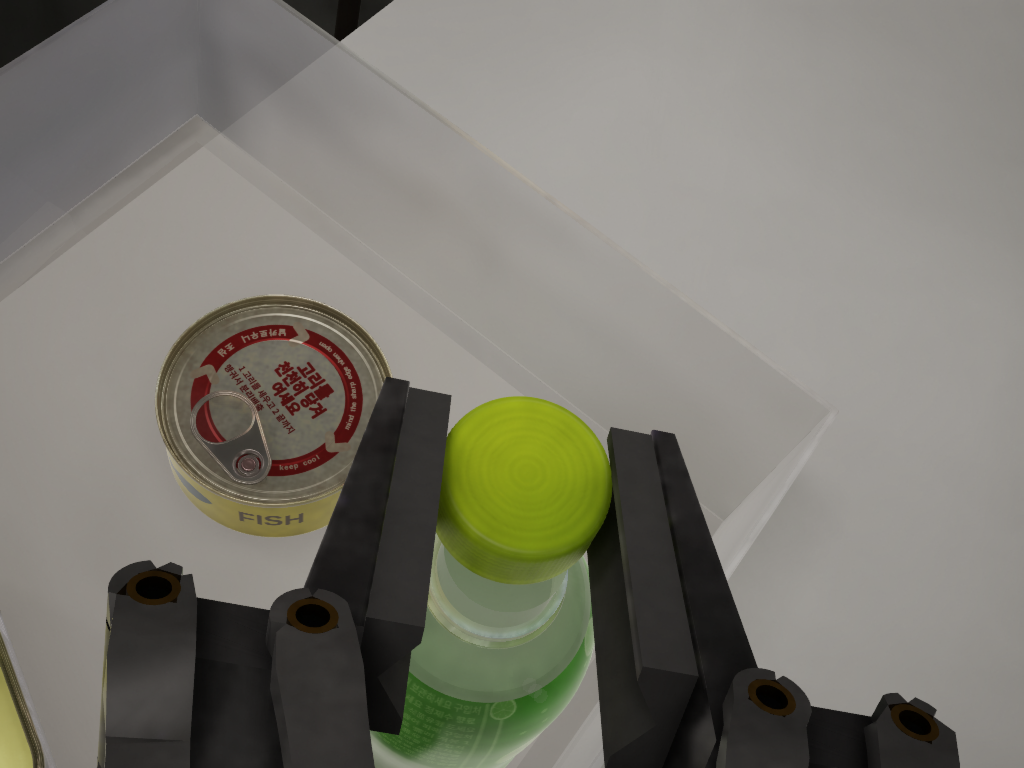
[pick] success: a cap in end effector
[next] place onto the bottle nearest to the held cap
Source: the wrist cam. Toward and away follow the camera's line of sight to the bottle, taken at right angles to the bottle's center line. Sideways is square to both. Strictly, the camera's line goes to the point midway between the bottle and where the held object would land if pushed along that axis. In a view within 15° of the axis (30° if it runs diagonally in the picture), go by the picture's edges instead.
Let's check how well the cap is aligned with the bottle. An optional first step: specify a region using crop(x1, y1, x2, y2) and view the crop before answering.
crop(320, 370, 640, 690)
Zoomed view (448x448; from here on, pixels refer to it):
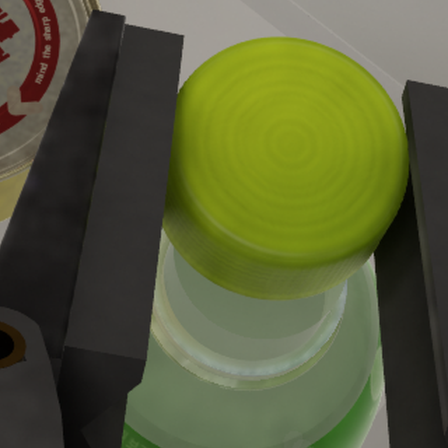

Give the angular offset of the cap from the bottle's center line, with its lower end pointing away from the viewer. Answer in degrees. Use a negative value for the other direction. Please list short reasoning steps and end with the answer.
Lower end at (272, 183)
10 mm back along its center line: (286, 153)
If it were straight, that would be at (286, 153)
The difference has a component of 0.1 px away from the viewer
At about 7.6 px/mm, that's 0.1 / 7.6 = 0.0 mm
Its tail end leans asin(0.0 / 10) = 0° that way
So: 0

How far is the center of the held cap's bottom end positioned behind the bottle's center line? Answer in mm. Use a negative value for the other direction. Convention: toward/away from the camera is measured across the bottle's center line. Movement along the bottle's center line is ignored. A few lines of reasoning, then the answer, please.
Lower end at (272, 183), bottle at (262, 251)
Gap along the axis ≈ 31.1 mm
Pushed straight on, it lands at (234, 260)
Its miss has a component of 20.7 px toward the viewer
Scale that way ≈ 6.59 px/mm
Offset = 20.7 / 6.59 = 3.1 mm
So: -3.1

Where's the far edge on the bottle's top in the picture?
(299, 178)

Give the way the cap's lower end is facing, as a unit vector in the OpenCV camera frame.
[-0.17, 0.45, 0.88]
